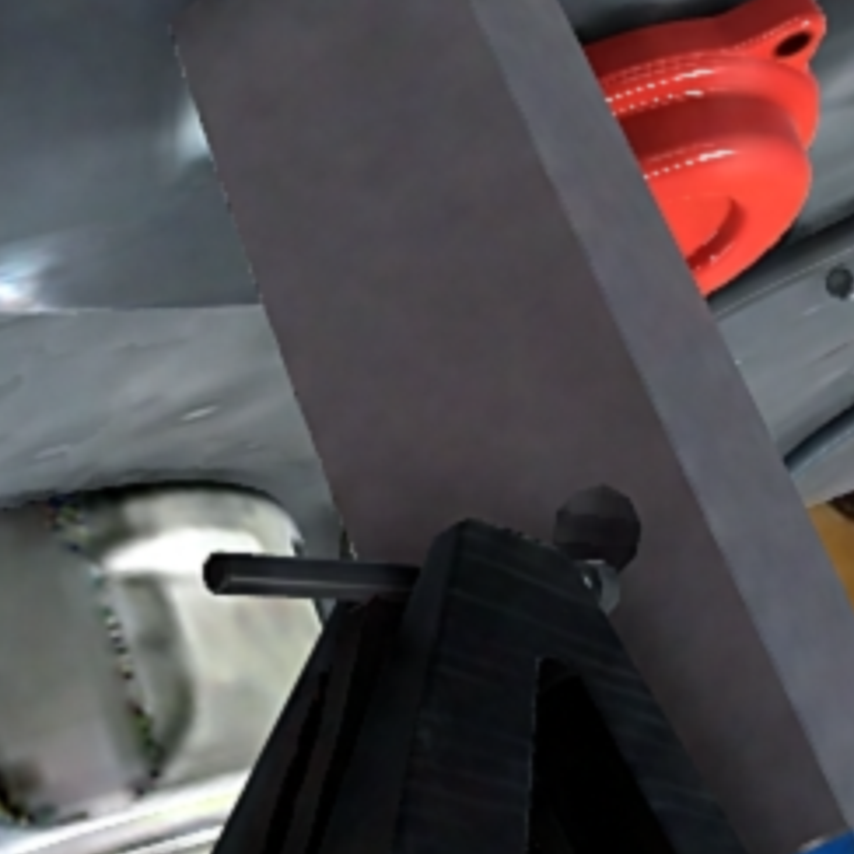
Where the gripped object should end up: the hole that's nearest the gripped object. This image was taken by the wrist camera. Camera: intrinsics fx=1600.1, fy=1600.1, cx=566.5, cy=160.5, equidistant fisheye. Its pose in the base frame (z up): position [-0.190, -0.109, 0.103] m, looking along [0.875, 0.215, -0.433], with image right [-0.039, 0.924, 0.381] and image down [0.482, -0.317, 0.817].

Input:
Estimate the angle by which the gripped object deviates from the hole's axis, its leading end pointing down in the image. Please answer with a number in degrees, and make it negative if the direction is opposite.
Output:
-1

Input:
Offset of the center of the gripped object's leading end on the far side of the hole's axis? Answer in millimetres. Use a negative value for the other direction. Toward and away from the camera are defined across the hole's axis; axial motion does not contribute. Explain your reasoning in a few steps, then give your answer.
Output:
Leading end at (601, 588), hole at (596, 533)
Gap along the axis ≈ 2.4 mm
Pushed straight in, it lands at (614, 589)
Its miss has a component of 21.8 px toward the camera
Scale that way ≈ 11.93 px/mm
Offset = 21.8 / 11.93 = 1.8 mm
Answer: -1.8

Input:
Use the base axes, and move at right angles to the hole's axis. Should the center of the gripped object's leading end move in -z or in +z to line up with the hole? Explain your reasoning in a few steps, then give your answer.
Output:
Move down in the image ≈ -4.2 mm, along [0.25, -0.42, 0.87]
Move away from the camera ≈ 1.8 mm, along [0.45, -0.75, -0.49]
z: -4.2 × 0.87 + 1.8 × -0.49 = -4.5 mm
Answer: -z

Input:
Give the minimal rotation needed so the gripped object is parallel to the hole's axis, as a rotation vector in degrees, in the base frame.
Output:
[-3, 4, -11]

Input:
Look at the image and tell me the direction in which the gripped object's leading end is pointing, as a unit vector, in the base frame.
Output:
[0.74, 0.66, 0.09]

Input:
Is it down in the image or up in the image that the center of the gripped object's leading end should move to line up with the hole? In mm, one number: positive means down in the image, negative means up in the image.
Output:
-4.2

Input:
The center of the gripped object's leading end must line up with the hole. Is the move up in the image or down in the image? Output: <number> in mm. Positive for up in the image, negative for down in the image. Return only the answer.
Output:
4.2

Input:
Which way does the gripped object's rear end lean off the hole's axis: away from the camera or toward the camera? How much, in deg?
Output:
away, 12 degrees

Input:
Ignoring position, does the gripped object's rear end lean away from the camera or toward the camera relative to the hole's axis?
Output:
away
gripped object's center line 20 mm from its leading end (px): (414, 583)
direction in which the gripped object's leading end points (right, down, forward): [0.62, 0.22, 0.75]
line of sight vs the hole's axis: 25 degrees
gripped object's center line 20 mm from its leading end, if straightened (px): (467, 583)
